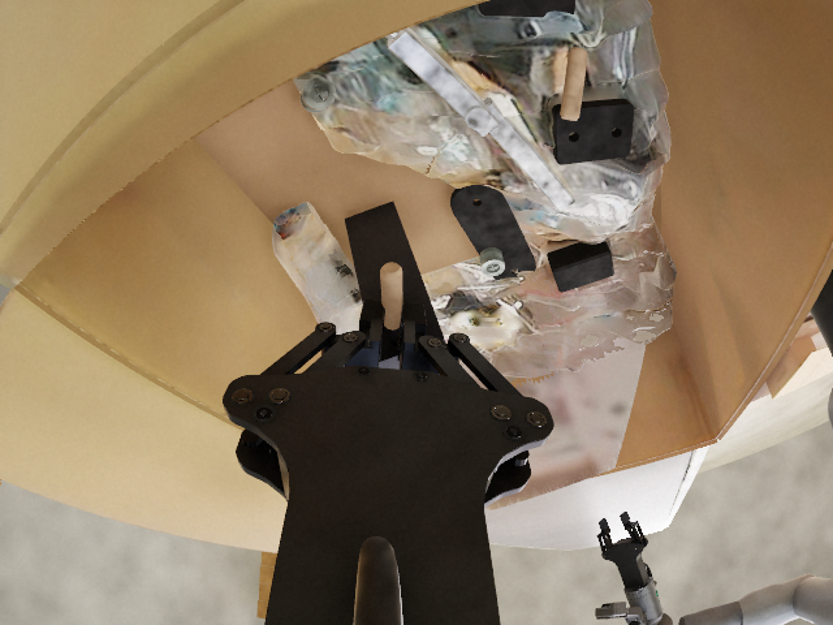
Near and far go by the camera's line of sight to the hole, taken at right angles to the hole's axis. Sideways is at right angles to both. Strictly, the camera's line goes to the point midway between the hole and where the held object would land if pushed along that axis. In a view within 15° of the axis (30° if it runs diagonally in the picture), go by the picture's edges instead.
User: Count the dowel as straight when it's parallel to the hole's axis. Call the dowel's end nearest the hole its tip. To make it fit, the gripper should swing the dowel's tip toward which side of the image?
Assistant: Right
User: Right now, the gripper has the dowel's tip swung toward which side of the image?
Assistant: Left
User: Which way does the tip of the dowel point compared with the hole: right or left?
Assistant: Left
